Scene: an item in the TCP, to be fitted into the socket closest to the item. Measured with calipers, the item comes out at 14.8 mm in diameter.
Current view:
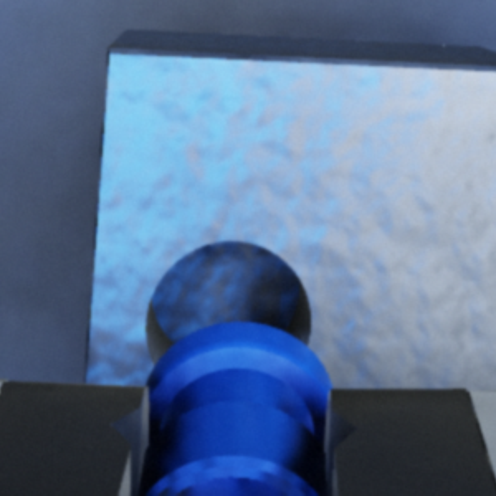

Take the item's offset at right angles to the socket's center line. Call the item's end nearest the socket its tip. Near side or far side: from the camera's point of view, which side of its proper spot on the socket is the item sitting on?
Near side

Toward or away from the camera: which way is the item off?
Toward the camera

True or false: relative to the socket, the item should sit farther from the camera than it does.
True

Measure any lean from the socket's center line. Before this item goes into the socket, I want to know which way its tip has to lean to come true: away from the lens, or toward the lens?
Away from the lens

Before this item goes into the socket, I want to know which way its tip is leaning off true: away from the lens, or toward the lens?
Toward the lens

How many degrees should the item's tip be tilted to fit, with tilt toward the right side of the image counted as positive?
-5.5°

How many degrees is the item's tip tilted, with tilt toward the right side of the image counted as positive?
5.5°
